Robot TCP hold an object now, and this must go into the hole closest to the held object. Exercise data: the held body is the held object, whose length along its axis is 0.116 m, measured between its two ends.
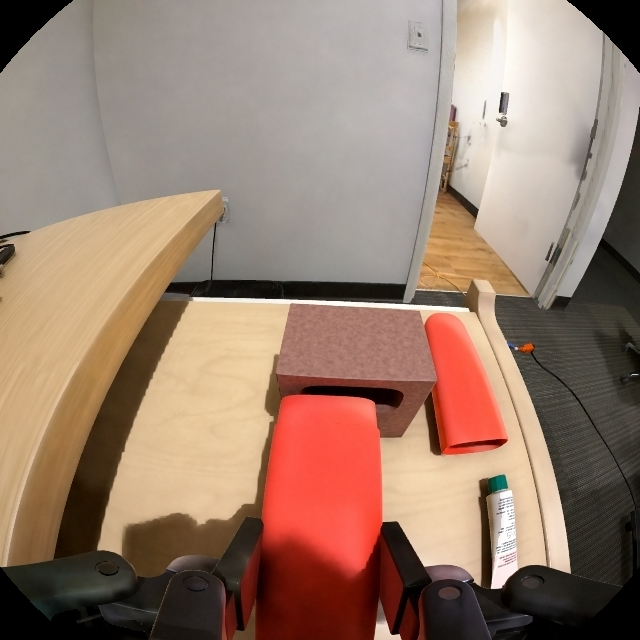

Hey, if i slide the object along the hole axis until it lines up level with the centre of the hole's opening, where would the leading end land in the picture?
(328, 399)
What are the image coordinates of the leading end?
(327, 407)
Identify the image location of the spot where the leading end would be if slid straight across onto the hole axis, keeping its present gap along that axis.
(351, 408)
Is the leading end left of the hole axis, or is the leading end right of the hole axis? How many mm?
10 mm left
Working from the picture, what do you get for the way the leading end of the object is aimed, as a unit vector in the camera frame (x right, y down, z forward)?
[0.06, -0.62, 0.78]
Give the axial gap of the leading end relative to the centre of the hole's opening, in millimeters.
4
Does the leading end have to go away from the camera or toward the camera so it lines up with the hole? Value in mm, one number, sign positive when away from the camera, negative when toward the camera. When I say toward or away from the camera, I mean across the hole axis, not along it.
0
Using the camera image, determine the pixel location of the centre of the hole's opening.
(351, 400)
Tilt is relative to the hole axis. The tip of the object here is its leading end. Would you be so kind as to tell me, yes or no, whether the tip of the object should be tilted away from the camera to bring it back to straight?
No
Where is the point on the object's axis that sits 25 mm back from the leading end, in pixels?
(325, 459)
